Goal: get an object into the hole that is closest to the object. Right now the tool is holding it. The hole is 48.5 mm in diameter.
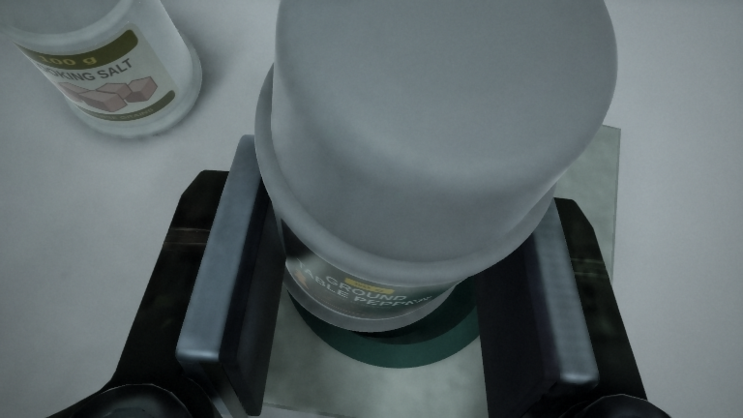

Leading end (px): [369, 229]
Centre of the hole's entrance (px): [399, 242]
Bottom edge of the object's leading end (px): [370, 332]
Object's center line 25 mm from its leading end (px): [384, 192]
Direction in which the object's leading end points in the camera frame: [-0.11, 0.30, 0.95]
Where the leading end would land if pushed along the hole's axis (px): [365, 236]
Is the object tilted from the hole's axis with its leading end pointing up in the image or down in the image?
Down
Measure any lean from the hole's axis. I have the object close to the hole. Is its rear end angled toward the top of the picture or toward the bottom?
Top
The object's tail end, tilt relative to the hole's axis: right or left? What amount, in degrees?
1° left
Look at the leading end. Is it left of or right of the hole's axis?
Left
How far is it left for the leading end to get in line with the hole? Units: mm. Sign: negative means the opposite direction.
-9
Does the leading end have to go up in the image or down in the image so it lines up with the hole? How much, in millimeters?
1 mm down
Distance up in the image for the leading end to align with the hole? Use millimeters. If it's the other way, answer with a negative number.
-1
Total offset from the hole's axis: 9 mm
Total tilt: 5°
